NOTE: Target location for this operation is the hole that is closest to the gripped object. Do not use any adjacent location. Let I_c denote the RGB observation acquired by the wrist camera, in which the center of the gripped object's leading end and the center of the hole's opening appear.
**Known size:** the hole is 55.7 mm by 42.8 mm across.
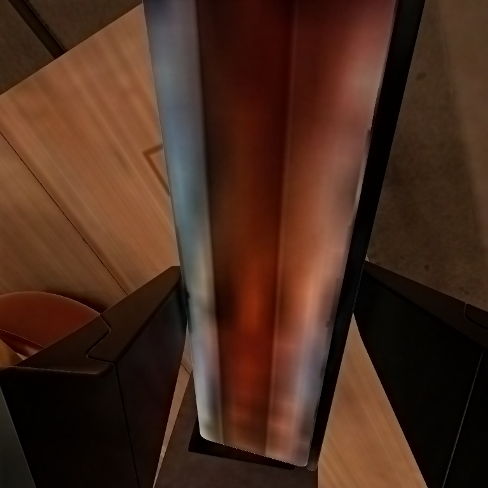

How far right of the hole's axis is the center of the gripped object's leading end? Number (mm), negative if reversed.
9.1
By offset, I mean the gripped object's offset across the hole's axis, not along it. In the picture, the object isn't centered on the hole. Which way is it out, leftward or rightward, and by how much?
Rightward, 9.1 mm
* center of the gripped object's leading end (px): (273, 388)
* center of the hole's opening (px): (250, 397)
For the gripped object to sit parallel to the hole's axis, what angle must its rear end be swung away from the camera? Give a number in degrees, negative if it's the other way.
1
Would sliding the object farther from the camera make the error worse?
No
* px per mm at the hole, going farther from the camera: 2.0
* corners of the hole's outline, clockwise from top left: (217, 342), (301, 354), (295, 470), (187, 451)
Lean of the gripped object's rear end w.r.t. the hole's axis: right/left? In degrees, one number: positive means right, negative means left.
-2
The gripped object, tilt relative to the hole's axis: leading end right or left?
right
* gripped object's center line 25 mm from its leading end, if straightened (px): (278, 345)
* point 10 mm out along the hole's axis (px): (251, 384)
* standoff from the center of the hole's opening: 25.6 mm
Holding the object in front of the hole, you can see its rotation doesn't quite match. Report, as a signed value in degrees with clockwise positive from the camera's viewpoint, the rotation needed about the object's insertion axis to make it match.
-7 degrees
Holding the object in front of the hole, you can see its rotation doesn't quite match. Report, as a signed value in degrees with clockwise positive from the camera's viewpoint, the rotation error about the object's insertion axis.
+7 degrees
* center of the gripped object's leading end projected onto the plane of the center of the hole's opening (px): (269, 424)
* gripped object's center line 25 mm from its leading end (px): (276, 346)
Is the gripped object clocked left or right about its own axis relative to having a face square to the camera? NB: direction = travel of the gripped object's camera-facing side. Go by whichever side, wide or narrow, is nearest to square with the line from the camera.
left
